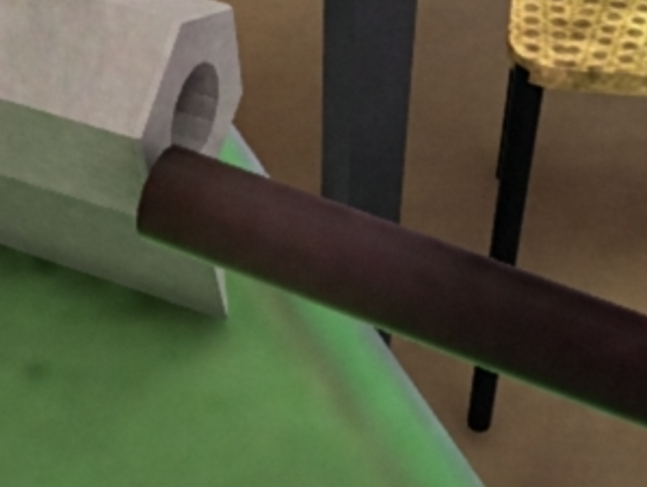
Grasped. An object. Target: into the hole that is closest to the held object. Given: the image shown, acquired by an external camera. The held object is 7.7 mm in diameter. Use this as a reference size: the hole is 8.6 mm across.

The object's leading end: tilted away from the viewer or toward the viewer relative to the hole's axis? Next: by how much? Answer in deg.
toward, 3.1°

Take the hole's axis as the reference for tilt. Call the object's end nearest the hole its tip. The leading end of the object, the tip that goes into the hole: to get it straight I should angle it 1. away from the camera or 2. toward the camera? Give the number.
1

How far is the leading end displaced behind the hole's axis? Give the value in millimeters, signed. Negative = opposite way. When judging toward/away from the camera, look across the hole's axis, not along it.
-7

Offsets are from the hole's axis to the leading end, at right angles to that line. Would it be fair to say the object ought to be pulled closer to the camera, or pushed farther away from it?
pushed

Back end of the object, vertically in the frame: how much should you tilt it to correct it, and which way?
3.3°, up
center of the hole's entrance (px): (195, 113)
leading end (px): (160, 191)
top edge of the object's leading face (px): (177, 142)
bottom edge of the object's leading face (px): (144, 240)
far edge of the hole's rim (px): (214, 121)
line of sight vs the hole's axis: 67.1°
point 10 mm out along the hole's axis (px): (309, 146)
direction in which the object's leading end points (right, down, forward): [-0.93, -0.35, 0.15]
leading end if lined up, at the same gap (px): (216, 119)
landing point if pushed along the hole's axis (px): (138, 184)
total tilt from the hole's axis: 4.6°
